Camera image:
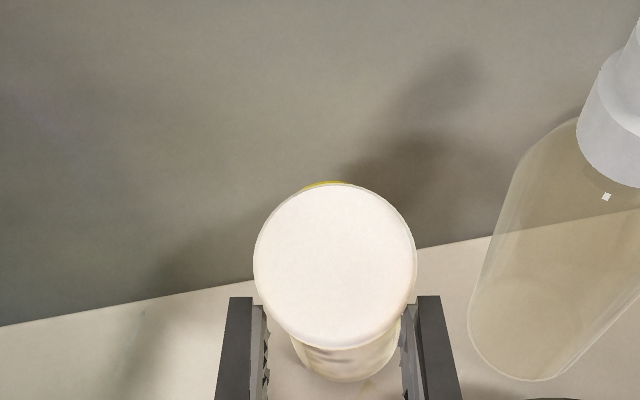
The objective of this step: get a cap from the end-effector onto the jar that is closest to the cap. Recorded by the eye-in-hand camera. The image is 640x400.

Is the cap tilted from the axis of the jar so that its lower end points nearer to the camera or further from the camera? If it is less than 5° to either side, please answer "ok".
further
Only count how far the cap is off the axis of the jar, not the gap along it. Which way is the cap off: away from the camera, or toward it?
toward
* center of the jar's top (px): (330, 230)
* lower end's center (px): (336, 272)
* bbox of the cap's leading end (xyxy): [260, 199, 412, 350]
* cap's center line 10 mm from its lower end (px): (335, 263)
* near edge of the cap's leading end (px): (348, 349)
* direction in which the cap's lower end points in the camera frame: [0.05, 0.27, 0.96]
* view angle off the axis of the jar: 26.7°
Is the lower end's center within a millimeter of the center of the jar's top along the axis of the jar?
no
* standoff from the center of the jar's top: 0.0079 m
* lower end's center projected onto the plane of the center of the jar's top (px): (338, 286)
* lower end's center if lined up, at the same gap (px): (328, 213)
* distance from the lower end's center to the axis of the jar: 0.0138 m
